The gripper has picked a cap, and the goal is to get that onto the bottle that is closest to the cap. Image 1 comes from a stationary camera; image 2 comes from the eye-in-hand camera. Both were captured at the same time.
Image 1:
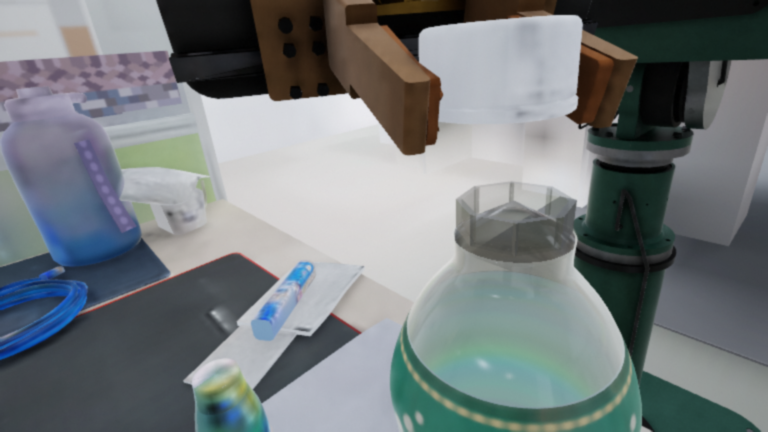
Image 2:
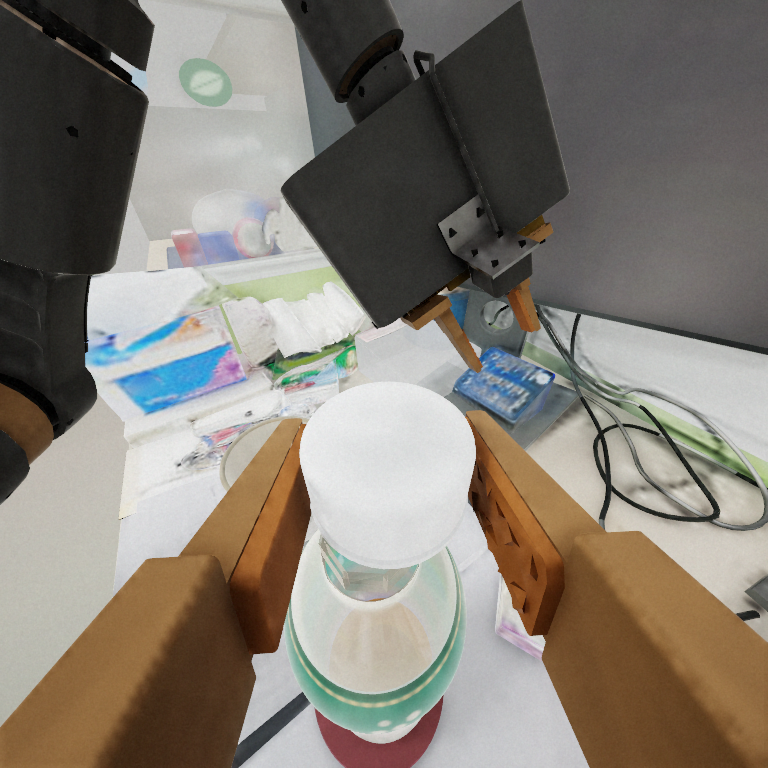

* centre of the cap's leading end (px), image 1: (493, 110)
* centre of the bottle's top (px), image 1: (514, 199)
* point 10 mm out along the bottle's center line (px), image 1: (516, 155)
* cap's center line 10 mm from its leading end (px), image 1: (495, 57)
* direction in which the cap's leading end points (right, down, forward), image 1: [0.07, 0.92, 0.39]
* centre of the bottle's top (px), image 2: (369, 525)
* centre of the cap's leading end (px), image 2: (388, 486)
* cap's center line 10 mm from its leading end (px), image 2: (387, 454)
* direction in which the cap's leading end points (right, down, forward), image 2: [0.02, 0.79, 0.62]
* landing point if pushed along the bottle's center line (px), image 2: (388, 532)
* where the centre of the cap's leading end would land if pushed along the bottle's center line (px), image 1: (491, 200)
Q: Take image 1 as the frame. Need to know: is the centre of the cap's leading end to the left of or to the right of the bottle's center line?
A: left
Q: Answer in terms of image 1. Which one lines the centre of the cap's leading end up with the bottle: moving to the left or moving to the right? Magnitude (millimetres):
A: right, 4.8 mm
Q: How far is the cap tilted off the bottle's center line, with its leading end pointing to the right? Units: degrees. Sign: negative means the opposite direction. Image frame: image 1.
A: -1
